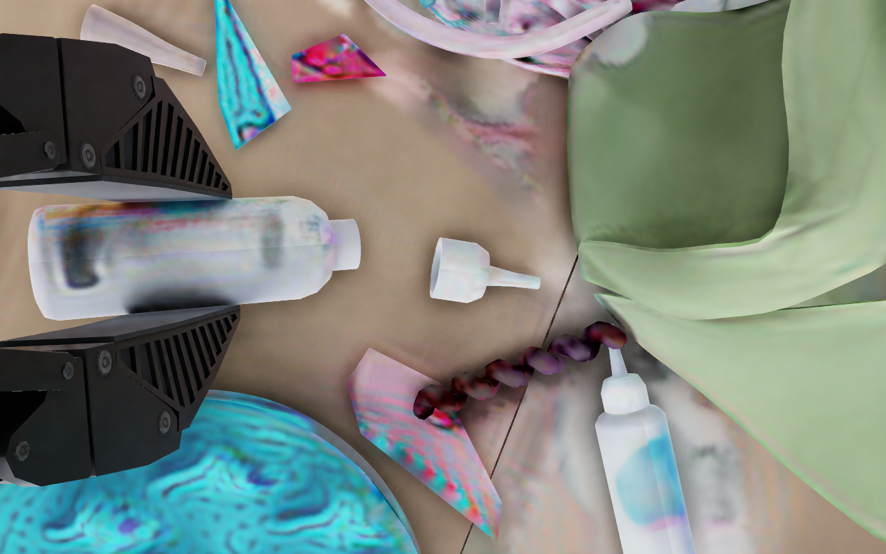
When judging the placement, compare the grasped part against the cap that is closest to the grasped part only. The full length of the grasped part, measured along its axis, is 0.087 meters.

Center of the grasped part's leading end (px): [354, 243]
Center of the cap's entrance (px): [435, 267]
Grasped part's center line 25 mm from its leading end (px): [272, 249]
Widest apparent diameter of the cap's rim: 51 px
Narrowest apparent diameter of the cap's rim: 7 px
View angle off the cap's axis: 82 degrees
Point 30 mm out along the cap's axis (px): [343, 253]
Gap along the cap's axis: 27 mm
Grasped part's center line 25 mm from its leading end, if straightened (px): [272, 231]
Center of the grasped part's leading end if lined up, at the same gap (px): [352, 254]
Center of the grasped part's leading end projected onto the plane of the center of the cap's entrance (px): [440, 257]
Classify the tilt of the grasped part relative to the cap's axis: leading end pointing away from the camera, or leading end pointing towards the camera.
Away
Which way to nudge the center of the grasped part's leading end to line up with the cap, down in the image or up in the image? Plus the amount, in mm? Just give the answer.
Down, 3 mm
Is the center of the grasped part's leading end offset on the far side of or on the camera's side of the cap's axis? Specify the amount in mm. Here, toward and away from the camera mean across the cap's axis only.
Unclear from this view: probably between 15 mm to the camera's side and 5 mm to the camera's side. A closer look or another angle would help.
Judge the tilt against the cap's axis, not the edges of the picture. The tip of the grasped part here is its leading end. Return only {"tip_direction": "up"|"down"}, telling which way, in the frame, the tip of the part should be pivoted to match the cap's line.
{"tip_direction": "down"}
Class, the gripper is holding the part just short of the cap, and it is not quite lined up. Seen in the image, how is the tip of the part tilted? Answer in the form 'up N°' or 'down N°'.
up 12°
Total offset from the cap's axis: 7 mm
